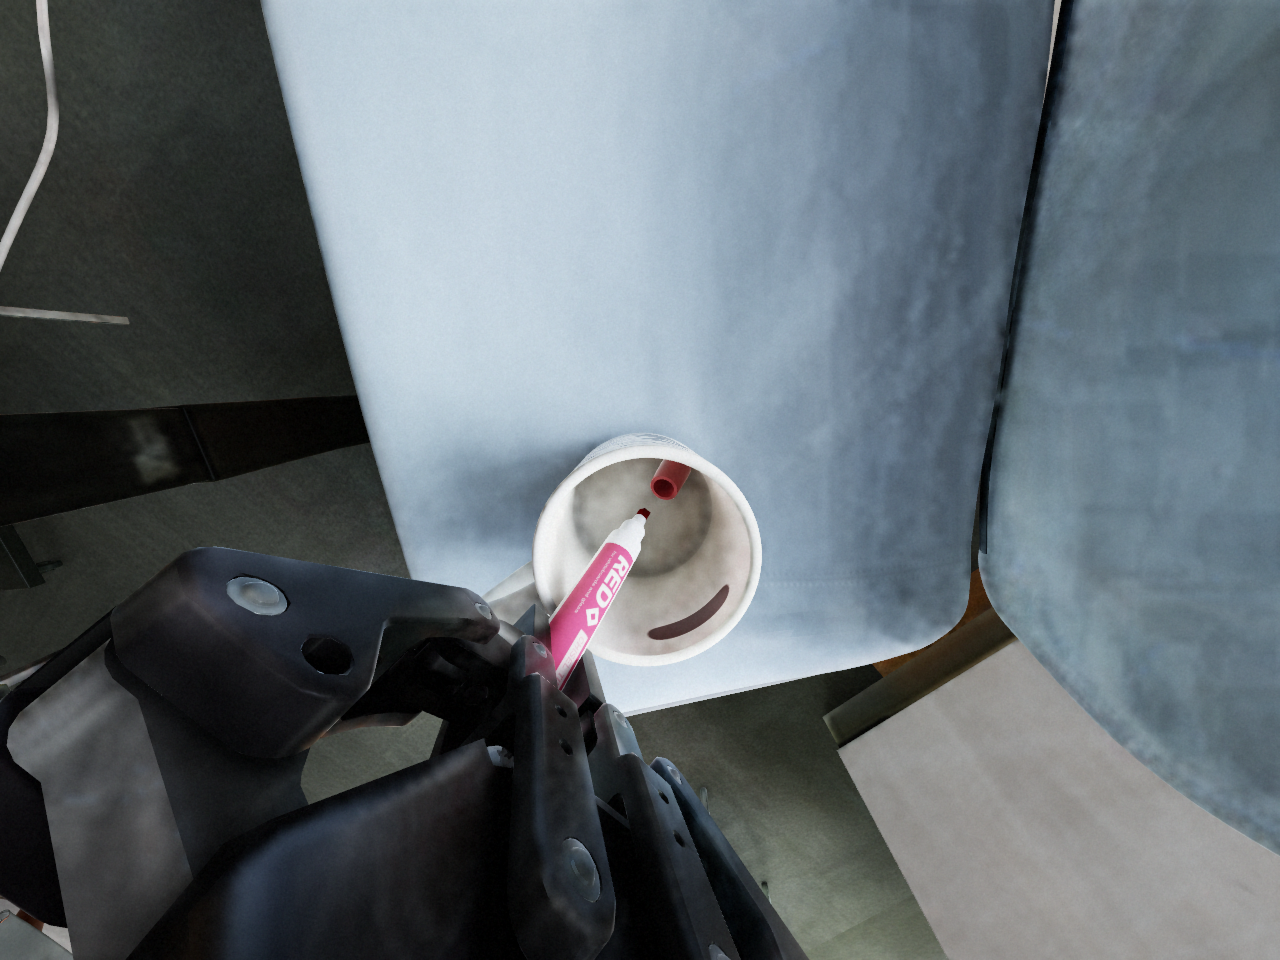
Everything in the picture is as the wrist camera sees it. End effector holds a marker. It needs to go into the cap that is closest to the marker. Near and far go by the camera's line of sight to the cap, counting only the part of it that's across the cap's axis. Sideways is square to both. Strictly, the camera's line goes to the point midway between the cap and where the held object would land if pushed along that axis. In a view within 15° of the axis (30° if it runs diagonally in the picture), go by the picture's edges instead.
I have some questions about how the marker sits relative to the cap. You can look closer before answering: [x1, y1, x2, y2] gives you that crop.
[600, 450, 720, 570]
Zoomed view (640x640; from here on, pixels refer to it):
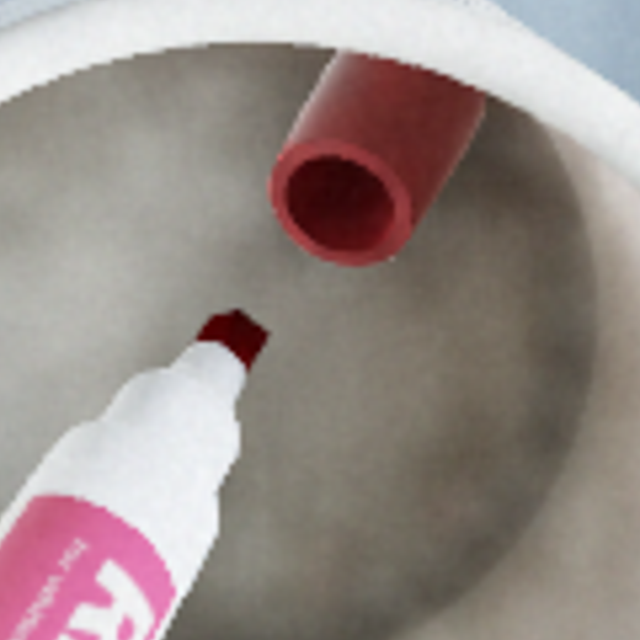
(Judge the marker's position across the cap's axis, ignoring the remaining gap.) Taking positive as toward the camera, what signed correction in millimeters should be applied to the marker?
-2.2 mm
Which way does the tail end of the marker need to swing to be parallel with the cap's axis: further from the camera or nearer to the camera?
nearer
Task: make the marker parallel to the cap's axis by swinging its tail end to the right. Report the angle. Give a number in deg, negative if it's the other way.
1
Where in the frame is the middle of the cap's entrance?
(339, 205)
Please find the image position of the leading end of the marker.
(247, 323)
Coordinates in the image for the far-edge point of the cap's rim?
(316, 243)
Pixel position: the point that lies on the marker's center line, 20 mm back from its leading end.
(161, 460)
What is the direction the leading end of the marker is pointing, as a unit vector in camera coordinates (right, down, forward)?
[0.39, -0.54, 0.75]
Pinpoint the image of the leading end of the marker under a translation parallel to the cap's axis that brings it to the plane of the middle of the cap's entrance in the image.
(332, 181)
